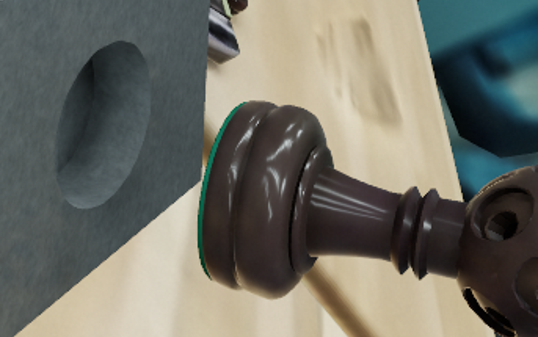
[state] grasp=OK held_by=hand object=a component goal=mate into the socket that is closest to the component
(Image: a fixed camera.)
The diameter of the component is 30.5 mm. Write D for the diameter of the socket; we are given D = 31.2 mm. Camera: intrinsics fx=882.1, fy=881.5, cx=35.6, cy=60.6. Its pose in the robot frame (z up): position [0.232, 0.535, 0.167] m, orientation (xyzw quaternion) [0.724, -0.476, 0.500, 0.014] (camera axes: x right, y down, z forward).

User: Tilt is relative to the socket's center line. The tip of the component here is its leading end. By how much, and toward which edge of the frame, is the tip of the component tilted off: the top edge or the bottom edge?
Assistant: 5.4° toward the bottom edge

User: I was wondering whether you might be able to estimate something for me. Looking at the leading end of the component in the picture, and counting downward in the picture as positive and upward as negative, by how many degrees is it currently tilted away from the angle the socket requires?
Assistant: +5.4°

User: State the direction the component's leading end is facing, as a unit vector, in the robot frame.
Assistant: [0.42, 0.38, -0.82]

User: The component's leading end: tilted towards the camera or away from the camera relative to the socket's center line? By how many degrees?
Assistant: towards, 3.3°

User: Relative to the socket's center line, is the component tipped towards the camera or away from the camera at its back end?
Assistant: away

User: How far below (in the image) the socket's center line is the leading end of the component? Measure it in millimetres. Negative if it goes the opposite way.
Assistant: 4

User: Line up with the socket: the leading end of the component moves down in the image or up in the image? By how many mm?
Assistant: up, 4 mm

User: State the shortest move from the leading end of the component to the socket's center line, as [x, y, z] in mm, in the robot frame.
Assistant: [3.7, 0.1, 2.5]

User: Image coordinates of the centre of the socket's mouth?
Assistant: (106, 125)

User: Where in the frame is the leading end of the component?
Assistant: (232, 190)

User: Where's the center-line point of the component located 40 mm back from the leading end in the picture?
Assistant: (509, 249)

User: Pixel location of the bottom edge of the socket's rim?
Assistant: (81, 209)

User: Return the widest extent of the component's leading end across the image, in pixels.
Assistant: 188 px

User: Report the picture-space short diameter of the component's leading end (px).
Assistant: 59 px

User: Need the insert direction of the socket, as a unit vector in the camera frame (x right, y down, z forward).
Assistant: [-0.79, -0.21, 0.58]

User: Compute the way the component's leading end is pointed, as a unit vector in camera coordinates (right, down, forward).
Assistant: [-0.84, -0.13, 0.53]

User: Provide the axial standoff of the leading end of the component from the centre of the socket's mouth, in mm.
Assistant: 27 mm

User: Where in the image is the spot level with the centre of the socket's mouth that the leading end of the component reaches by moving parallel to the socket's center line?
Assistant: (96, 147)
